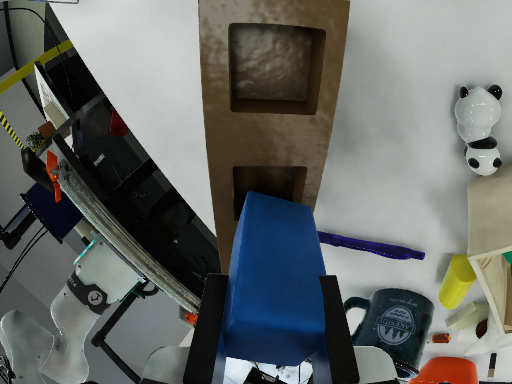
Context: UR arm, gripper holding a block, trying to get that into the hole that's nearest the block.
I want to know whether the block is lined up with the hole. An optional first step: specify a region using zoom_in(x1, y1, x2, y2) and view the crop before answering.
zoom_in(170, 94, 460, 384)
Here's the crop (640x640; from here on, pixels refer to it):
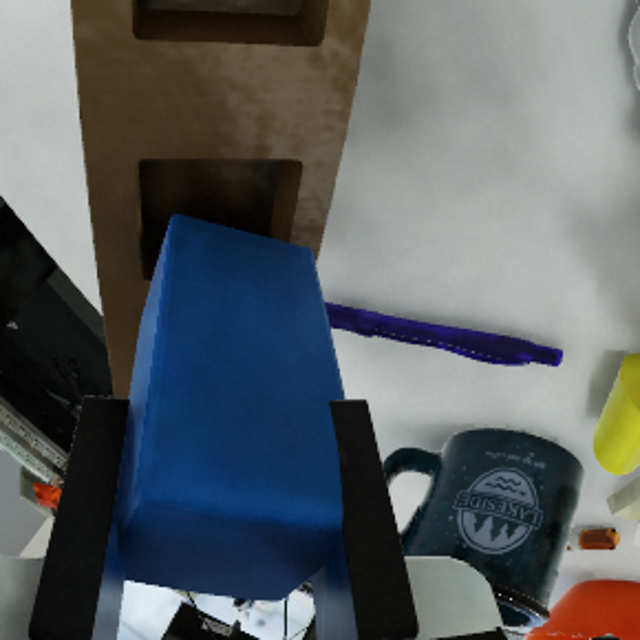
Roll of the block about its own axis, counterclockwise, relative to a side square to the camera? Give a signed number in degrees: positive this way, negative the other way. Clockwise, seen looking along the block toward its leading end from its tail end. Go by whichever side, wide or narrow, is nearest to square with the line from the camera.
-18.4
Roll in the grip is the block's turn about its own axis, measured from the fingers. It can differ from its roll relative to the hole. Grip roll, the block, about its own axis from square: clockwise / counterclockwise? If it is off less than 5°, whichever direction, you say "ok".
clockwise
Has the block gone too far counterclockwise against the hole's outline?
No
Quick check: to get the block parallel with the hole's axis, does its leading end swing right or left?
left
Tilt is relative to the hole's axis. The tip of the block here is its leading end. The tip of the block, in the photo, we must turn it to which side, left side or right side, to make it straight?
left
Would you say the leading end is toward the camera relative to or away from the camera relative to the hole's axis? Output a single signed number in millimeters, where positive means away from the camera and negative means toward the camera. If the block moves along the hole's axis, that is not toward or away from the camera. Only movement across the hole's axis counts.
7.5
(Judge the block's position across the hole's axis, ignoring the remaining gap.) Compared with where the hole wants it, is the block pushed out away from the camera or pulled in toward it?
Pushed out
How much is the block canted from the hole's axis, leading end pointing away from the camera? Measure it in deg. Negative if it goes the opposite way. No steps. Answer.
8.4
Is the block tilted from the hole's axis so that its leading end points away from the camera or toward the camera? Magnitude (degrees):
away, 8.4°
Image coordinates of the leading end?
(222, 288)
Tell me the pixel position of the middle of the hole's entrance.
(216, 225)
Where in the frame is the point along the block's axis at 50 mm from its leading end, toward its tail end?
(225, 501)
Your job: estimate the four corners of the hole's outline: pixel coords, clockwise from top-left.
(134, 159), (304, 158), (282, 278), (140, 282)
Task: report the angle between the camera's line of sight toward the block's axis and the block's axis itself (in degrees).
39.1°
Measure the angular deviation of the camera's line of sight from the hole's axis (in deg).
40.8°
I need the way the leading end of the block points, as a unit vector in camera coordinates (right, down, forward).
[0.04, -0.52, 0.85]
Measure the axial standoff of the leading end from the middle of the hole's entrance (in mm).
11.6 mm
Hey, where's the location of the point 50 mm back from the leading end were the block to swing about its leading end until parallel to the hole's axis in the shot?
(253, 517)
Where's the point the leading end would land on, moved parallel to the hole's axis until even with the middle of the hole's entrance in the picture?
(217, 250)
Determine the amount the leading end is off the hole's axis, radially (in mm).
7.5 mm
